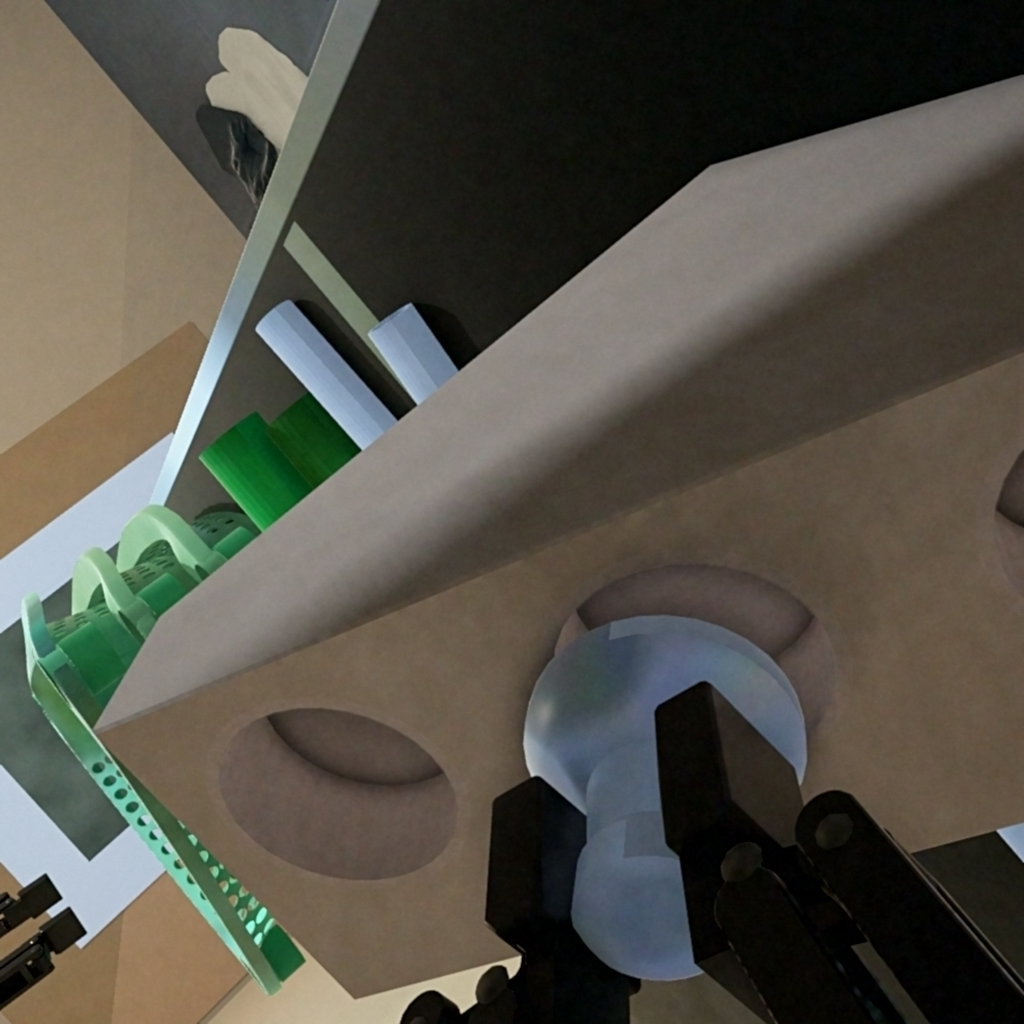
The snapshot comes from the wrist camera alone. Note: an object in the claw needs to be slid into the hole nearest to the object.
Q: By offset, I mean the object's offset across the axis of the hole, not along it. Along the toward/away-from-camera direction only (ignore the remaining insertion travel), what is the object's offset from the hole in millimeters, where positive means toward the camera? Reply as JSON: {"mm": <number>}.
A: {"mm": -6}
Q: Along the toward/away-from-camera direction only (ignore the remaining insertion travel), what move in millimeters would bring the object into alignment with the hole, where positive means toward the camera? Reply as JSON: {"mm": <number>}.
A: {"mm": 6}
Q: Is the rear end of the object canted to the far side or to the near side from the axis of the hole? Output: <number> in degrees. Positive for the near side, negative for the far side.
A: 6.6
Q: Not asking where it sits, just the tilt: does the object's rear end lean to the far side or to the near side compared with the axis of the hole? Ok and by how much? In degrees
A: near side, 6.6 degrees
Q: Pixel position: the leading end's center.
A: (663, 732)
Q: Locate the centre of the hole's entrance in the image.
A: (692, 675)
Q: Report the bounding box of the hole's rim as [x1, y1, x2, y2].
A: [554, 562, 836, 775]
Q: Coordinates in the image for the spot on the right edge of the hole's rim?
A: (836, 682)
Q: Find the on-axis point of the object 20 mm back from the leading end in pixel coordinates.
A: (658, 840)
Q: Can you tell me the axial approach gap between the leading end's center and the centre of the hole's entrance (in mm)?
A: 5 mm
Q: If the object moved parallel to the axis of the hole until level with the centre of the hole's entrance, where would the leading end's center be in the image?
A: (664, 706)
